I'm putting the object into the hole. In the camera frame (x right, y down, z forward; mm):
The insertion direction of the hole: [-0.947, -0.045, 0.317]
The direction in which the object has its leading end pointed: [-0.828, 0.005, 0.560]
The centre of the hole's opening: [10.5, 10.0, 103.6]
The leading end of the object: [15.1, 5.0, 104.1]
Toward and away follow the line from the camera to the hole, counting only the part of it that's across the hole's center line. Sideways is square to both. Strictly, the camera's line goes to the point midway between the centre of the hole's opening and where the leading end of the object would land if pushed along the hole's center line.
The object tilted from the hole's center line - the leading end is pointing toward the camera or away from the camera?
Away

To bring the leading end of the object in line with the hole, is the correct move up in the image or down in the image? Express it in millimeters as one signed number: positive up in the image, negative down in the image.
-5.3

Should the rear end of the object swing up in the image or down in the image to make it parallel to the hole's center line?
Down

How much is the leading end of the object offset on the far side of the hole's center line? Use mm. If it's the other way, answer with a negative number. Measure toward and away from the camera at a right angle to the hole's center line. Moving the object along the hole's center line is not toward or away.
1.5
